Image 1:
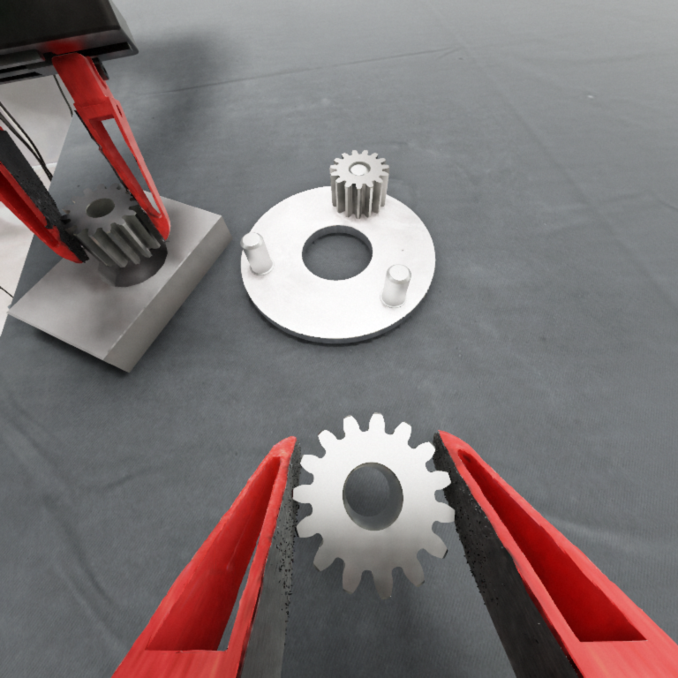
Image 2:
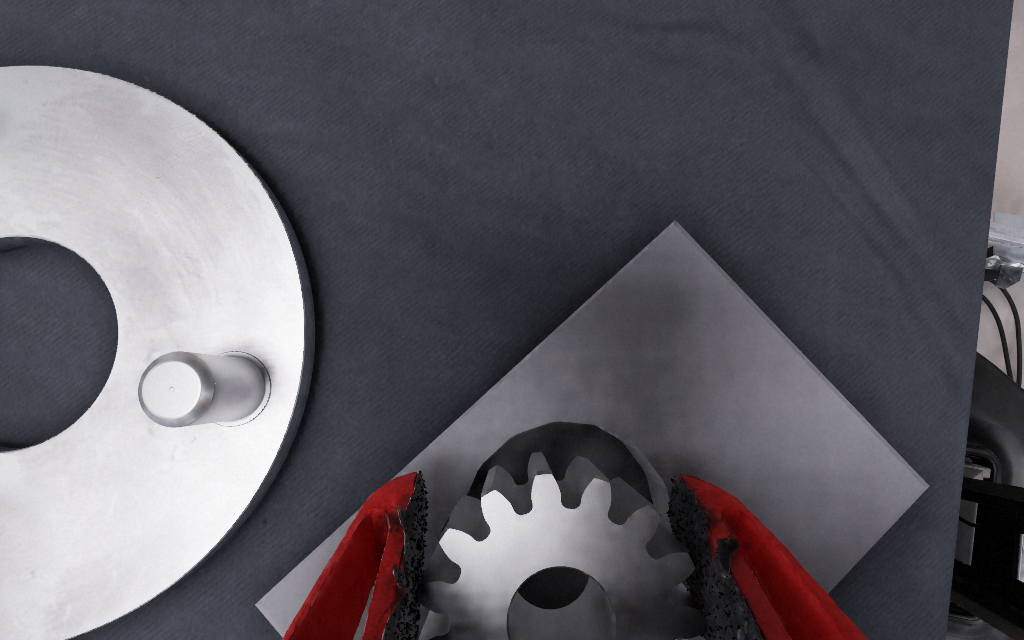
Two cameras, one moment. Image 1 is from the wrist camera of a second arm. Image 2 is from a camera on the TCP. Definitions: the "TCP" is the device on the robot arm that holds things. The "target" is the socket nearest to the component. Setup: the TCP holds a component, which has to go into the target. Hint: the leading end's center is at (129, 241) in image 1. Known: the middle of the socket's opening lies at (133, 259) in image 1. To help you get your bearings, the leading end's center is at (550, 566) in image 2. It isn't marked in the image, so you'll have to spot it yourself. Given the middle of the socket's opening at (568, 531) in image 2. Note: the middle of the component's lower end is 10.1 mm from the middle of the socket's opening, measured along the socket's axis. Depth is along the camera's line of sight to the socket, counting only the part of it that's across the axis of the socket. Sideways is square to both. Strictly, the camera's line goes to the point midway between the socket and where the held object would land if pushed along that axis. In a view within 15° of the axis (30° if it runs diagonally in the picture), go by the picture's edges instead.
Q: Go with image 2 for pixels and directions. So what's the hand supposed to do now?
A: Tilt the component's rear end 2° right, pivoting on its leading end. Move the component 6.0 mm right and 1.5 mm to the near side. Then slide it straight in.
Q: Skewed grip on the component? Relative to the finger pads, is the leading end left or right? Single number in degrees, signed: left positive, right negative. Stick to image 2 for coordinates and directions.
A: -1
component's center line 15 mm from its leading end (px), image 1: (113, 223)
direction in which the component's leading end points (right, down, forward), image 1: [-0.01, 0.43, 0.90]
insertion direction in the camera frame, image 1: [0.04, 0.43, 0.90]
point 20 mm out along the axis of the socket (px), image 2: (584, 562)
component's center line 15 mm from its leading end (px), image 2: (555, 595)
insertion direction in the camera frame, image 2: [-0.04, 0.12, 0.99]
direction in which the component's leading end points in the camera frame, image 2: [0.01, 0.13, 0.99]
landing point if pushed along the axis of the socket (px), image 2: (544, 550)
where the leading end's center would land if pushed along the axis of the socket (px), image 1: (139, 252)
